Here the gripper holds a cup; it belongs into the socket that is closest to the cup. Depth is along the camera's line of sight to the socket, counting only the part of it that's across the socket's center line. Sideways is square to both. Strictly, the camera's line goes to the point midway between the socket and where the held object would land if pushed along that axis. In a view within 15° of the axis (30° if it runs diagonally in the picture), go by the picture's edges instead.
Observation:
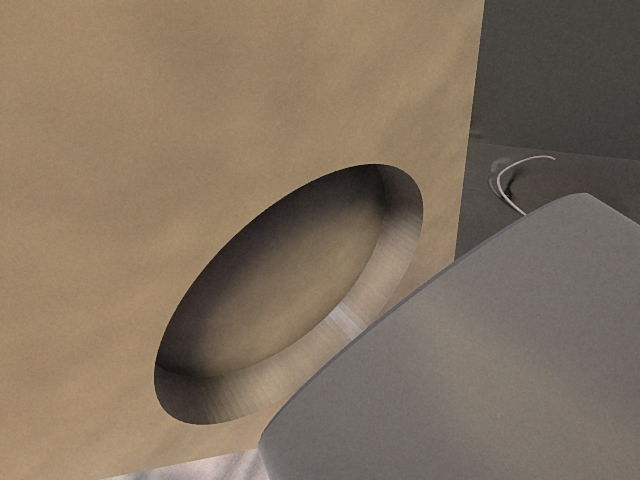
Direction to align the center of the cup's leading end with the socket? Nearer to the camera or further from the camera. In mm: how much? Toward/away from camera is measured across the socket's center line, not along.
0 mm

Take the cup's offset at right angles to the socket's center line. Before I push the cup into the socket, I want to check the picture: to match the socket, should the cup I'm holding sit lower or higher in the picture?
lower

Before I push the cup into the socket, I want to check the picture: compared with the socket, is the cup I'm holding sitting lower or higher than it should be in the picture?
higher

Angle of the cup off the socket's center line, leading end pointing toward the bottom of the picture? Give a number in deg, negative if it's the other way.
-10

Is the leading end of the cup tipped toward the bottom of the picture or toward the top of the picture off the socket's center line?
up
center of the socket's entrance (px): (322, 308)
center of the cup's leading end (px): (423, 336)
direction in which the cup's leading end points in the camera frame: [-0.51, -0.68, 0.53]
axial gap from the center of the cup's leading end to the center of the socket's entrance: 21 mm
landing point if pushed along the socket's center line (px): (353, 275)
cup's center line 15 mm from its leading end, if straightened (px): (493, 399)
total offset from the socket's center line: 11 mm
